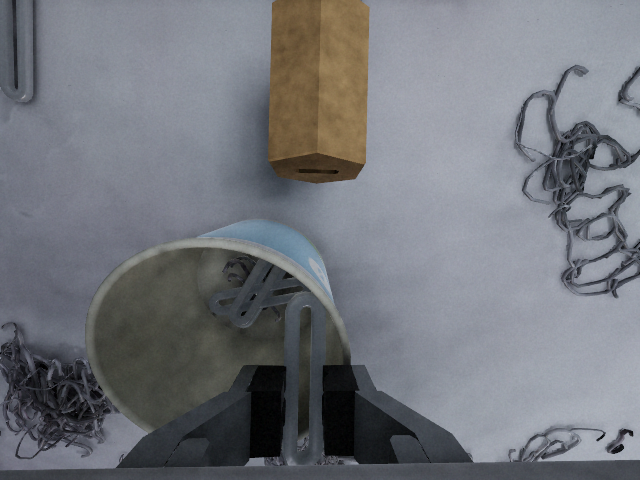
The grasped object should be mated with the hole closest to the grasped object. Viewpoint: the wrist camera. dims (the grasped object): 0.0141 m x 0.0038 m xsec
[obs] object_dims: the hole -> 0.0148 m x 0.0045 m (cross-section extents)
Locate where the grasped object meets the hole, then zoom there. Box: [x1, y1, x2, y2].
[130, 150, 450, 470]
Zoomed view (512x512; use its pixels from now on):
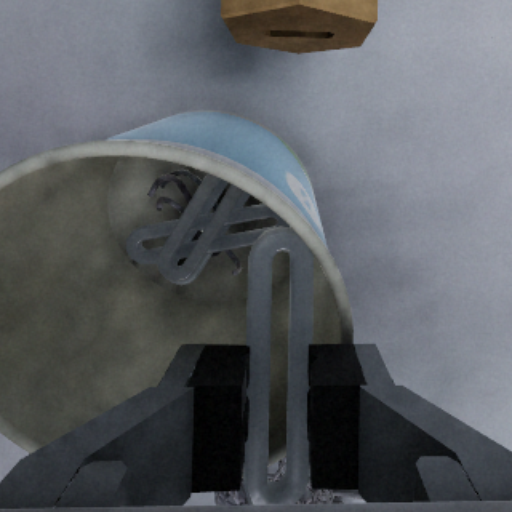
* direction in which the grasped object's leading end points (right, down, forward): [0.02, -1.00, 0.02]
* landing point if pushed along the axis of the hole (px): (286, 34)
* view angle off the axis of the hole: 73°

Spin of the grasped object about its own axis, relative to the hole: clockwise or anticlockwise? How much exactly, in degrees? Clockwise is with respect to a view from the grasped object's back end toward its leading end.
13° clockwise
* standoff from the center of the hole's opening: 41.7 mm
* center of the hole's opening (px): (299, 34)

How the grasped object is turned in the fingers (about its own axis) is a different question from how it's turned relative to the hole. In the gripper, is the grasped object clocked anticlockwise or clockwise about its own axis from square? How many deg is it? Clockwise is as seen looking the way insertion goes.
11° clockwise
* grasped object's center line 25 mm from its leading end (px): (279, 343)
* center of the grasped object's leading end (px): (282, 227)

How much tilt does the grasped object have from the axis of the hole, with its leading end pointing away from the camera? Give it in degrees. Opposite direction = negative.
+1
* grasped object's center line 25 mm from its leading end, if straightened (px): (279, 343)
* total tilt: 1°
